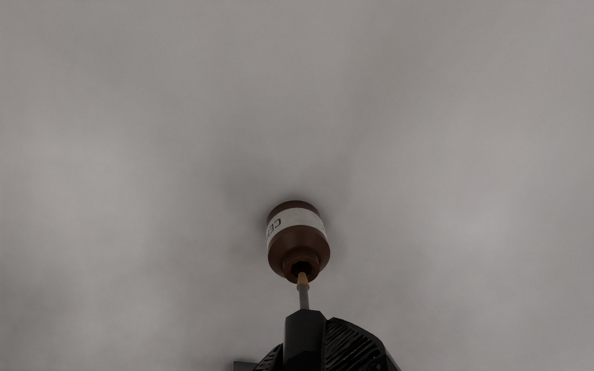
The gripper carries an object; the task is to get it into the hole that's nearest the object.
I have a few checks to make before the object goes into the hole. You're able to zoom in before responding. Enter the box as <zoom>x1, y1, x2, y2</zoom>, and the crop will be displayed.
<zoom>230, 250, 330, 350</zoom>
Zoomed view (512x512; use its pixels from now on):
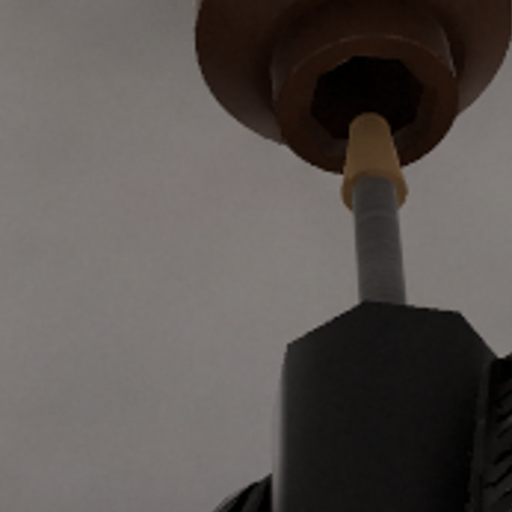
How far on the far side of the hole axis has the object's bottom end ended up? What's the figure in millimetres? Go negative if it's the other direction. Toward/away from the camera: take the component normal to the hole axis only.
-0.4
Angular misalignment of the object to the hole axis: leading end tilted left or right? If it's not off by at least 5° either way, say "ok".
ok
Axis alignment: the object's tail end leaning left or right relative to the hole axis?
left
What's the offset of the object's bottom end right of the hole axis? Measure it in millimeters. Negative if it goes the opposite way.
-0.2
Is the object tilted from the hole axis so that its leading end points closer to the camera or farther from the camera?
farther
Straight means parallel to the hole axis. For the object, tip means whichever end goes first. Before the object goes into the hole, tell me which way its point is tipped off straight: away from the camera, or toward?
Away
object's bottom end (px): (368, 120)
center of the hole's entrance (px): (368, 108)
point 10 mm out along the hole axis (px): (378, 167)
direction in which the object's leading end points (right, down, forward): [-0.04, -0.40, 0.91]
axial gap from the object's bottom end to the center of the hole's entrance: 2.6 mm
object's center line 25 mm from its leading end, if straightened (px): (395, 280)
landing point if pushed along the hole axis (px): (366, 106)
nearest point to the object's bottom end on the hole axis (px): (370, 123)
